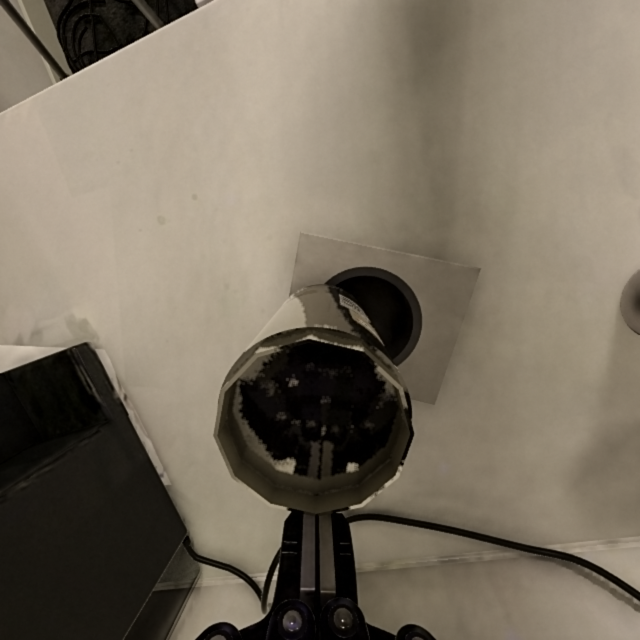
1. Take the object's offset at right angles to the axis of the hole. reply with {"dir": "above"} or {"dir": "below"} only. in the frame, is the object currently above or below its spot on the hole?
{"dir": "below"}
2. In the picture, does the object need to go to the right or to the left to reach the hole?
It needs to go to the right.
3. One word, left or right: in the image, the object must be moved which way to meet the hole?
right
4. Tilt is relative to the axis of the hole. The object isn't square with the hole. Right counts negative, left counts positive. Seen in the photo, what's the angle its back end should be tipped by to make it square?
5.8°
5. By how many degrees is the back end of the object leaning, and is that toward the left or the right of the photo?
5.8°, toward the right.
